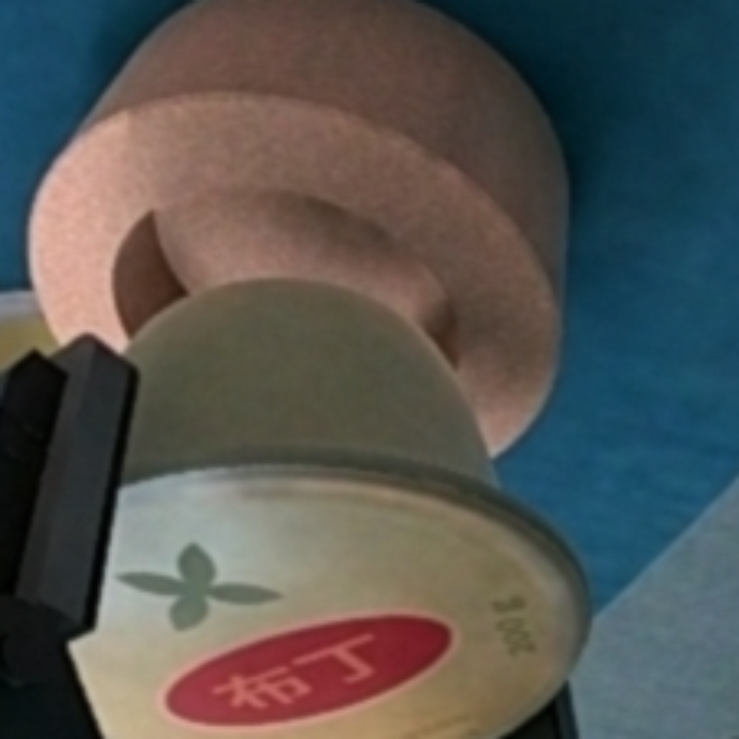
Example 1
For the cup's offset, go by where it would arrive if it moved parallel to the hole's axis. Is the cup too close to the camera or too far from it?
Too close
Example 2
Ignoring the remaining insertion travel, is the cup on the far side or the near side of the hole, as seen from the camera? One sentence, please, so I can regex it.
It is on the near side.
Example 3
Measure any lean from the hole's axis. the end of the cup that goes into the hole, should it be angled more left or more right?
right
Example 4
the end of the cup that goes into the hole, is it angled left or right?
left
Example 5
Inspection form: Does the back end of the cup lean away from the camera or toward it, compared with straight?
The back end leans 9.5° toward the camera.
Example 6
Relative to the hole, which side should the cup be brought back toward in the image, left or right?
Left
